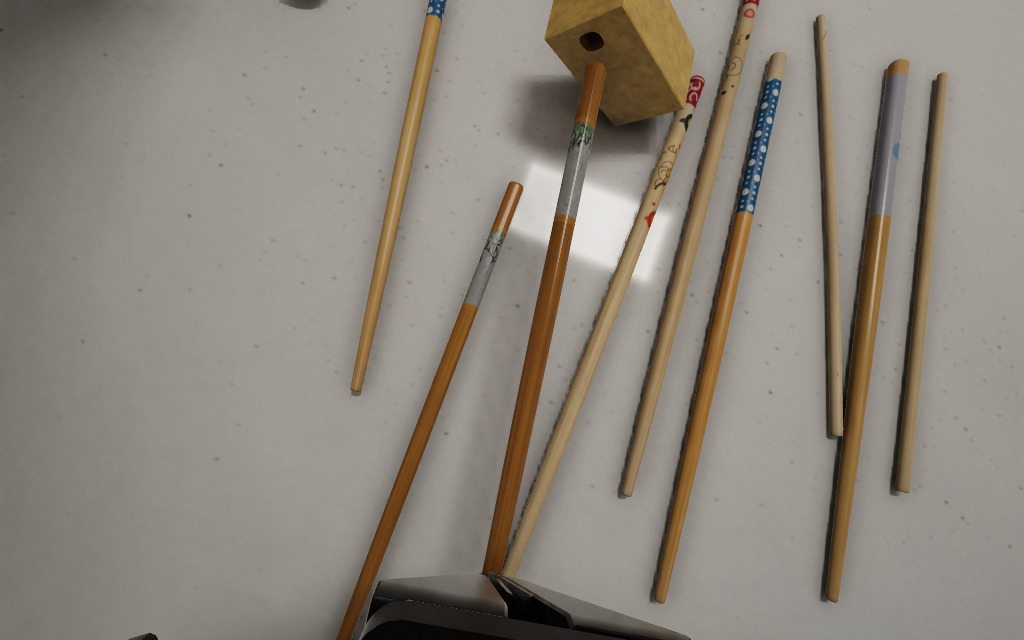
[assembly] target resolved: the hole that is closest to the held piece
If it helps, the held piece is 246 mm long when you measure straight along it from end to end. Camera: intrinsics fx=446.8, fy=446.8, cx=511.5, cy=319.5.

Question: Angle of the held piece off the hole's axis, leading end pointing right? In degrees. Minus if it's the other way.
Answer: 0
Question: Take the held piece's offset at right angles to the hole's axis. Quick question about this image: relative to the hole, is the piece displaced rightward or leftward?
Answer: It's displaced rightward.
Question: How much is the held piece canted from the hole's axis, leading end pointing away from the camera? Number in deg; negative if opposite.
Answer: -1
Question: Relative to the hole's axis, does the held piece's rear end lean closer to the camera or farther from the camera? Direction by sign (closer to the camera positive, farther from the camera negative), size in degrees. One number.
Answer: -1
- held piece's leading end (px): [596, 68]
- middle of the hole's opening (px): [591, 41]
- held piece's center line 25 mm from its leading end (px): [582, 133]
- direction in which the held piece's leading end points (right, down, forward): [0.21, -0.97, 0.13]
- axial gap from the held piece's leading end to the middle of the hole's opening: 10.2 mm
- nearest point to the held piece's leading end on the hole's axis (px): [586, 67]
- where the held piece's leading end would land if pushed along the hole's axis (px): [601, 42]
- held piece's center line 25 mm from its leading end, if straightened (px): [582, 132]
